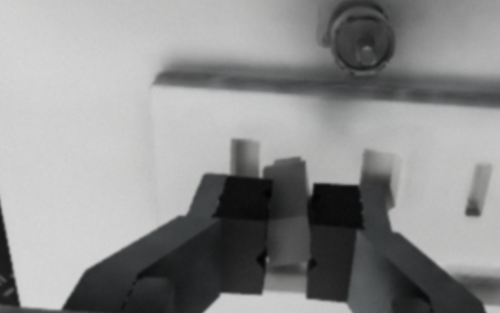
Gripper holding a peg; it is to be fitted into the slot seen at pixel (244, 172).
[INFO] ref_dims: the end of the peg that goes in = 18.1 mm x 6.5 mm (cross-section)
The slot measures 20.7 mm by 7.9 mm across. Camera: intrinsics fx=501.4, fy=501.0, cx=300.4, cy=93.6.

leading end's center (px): [293, 193]
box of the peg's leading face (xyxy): [274, 156, 311, 229]
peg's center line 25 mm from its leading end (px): [288, 239]
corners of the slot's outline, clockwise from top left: [230, 138], [260, 140], [257, 204], [229, 203]
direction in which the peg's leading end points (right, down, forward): [0.02, -0.16, 0.99]
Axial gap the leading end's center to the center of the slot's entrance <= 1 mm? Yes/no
no
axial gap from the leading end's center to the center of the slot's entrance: 14.9 mm
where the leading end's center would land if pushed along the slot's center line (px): [295, 162]
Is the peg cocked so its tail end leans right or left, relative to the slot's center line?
left
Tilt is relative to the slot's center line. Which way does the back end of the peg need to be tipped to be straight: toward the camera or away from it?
The back end needs to be tipped away from the camera.
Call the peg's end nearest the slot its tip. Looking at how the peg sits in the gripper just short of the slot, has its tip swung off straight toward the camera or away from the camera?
Its tip has swung 13° away from the camera.
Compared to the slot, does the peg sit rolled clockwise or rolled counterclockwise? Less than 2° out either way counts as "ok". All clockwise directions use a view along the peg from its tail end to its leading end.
counterclockwise
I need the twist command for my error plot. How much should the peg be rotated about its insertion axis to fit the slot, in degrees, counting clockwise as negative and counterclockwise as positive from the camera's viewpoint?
-13°
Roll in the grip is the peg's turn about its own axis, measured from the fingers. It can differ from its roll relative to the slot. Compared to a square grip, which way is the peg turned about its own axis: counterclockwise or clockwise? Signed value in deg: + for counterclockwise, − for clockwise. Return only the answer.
13
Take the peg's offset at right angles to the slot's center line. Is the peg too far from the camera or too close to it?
Too close to the camera, by 5.5 mm.
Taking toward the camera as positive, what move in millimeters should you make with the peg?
-5.5 mm
